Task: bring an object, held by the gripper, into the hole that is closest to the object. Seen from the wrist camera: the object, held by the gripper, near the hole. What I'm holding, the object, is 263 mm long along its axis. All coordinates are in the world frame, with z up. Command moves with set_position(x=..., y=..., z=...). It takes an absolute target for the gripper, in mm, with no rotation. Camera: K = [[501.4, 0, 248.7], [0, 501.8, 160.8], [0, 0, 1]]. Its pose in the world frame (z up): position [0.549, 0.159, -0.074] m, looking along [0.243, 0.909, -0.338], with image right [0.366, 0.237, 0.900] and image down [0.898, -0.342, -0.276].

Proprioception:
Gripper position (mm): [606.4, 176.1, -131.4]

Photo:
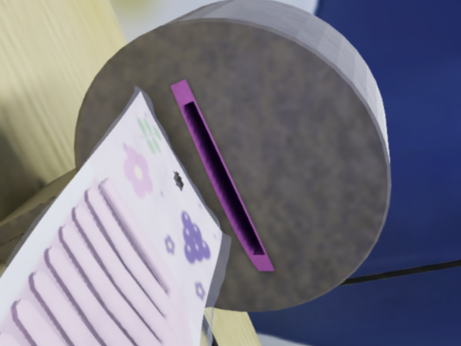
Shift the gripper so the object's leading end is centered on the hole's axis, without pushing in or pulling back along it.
set_position(x=622.2, y=177.4, z=-128.1)
